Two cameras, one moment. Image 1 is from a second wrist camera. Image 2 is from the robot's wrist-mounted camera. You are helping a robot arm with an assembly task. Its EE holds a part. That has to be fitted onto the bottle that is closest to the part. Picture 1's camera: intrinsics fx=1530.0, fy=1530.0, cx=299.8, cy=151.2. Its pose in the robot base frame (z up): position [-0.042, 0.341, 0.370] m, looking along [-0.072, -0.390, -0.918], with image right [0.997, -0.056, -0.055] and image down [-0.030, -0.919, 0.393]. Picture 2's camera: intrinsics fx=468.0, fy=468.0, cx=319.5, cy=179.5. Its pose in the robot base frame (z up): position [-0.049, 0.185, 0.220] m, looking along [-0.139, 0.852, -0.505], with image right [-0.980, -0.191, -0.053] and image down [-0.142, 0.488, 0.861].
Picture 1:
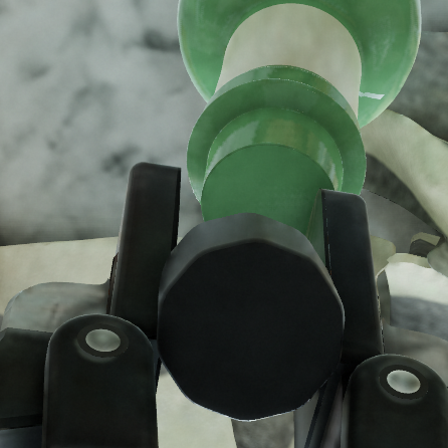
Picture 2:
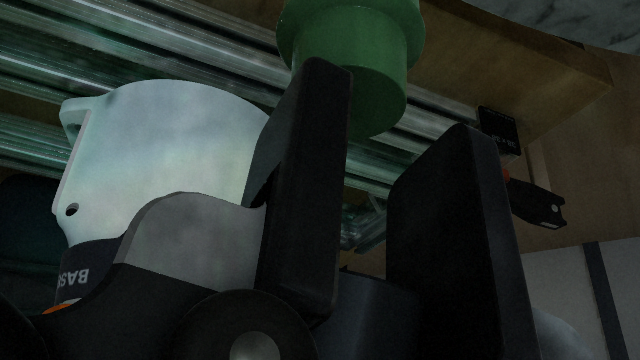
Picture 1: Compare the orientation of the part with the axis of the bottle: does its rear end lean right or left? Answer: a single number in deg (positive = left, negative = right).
-5.5
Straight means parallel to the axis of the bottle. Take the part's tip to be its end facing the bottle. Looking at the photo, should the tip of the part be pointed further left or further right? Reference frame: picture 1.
It should be pointed further right.
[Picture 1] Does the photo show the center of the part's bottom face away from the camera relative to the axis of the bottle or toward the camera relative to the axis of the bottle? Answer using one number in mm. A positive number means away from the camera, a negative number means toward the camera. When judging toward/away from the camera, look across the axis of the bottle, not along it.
-1.3
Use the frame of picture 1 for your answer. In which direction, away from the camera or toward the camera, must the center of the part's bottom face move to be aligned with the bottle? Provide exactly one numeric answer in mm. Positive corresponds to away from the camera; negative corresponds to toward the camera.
1.3
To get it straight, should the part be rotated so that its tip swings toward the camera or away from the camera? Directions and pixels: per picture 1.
Toward the camera
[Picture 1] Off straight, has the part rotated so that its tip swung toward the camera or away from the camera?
Away from the camera
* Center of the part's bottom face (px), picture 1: (244, 298)
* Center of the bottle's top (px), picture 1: (268, 206)
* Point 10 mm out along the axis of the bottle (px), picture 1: (263, 237)
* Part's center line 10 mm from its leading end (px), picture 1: (247, 322)
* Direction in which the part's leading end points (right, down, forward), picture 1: [-0.08, -0.19, 0.98]
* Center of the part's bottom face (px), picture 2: (345, 282)
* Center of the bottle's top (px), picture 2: (347, 107)
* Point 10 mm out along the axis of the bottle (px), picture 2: (346, 155)
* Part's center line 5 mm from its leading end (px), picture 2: (337, 318)
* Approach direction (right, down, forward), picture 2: [0.05, -0.86, 0.51]
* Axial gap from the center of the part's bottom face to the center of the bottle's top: 30.6 mm
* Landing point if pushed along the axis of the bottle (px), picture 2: (349, 113)
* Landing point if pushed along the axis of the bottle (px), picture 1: (262, 197)
